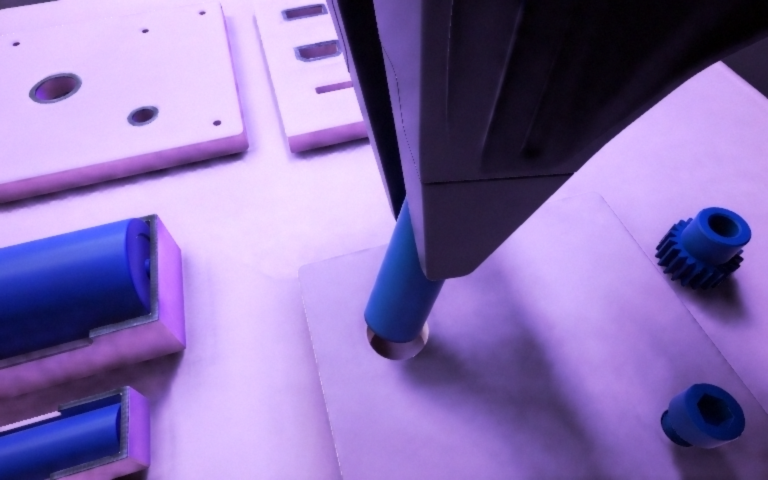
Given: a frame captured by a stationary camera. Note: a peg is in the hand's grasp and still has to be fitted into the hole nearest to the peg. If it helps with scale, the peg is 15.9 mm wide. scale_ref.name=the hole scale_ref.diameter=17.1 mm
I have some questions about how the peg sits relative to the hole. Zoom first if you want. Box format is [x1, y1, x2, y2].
[300, 240, 500, 440]
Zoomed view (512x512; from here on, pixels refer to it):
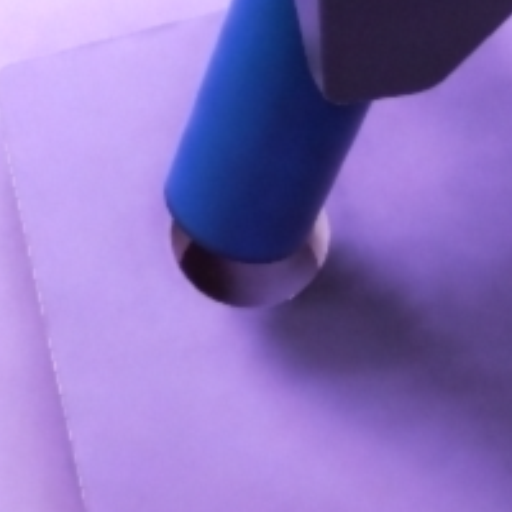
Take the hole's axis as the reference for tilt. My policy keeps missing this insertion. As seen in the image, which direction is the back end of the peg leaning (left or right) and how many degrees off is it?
Right, 16.6 degrees
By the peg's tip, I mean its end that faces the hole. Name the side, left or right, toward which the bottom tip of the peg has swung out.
left
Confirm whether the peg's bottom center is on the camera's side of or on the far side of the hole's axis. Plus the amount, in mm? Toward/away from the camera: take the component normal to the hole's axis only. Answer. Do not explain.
Camera's side, 1.3 mm
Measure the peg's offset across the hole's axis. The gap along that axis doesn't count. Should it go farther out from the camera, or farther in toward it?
Farther out from the camera, 1.3 mm.
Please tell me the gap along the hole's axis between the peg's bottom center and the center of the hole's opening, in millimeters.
8.8 mm
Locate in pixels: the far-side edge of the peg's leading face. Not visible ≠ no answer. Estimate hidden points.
(230, 153)
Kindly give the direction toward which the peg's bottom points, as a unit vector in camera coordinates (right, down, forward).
[-0.28, 0.78, 0.56]
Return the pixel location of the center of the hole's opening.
(249, 231)
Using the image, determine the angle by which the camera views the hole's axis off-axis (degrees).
24.3°
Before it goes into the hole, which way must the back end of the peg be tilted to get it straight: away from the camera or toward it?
The back end must be tilted 19.6° toward the camera.
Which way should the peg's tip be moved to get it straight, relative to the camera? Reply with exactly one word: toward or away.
away
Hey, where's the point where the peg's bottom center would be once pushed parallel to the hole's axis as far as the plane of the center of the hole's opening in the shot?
(237, 242)
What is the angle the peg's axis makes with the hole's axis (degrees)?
25.5°
